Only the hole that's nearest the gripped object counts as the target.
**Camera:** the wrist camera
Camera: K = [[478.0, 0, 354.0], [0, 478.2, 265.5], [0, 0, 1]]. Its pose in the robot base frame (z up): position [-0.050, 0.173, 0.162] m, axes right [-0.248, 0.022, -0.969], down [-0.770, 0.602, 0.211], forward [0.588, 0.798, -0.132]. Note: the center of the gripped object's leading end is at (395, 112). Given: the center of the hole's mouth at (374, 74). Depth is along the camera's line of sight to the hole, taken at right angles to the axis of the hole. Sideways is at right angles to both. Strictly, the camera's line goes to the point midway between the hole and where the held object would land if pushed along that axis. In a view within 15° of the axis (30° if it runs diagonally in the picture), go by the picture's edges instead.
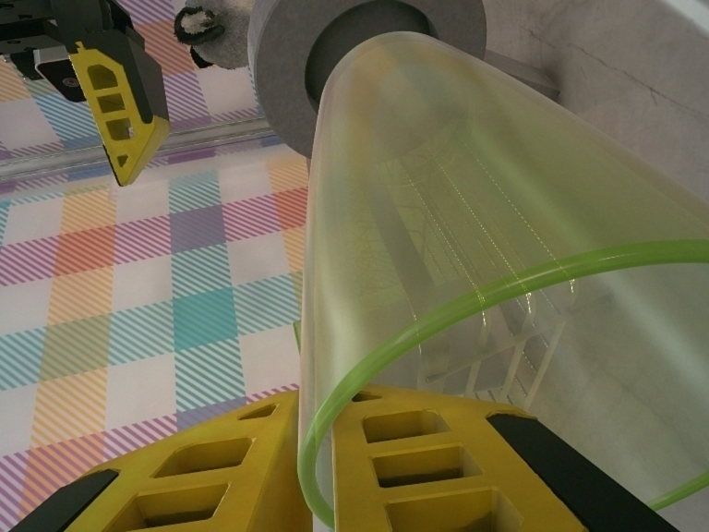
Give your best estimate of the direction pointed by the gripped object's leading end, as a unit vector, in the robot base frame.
[0.97, 0.22, -0.11]
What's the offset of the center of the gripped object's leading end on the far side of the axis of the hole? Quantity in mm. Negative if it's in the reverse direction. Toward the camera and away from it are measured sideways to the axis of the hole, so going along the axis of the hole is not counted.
-13.1
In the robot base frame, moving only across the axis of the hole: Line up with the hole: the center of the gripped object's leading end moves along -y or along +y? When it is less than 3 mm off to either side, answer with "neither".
+y
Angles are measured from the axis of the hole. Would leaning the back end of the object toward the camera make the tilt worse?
Yes
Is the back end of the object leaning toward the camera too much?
Yes
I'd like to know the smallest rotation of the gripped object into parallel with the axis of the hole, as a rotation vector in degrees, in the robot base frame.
[0, -6, -13]
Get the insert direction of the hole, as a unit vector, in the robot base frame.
[1.00, 0.00, 0.00]
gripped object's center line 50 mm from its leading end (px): (426, 176)
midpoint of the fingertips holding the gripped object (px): (320, 408)
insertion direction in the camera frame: [-0.25, -0.77, 0.59]
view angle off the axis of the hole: 35°
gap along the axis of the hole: 46.9 mm
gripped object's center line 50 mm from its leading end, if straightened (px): (441, 202)
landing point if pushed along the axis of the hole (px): (363, 50)
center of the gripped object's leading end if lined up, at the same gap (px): (405, 136)
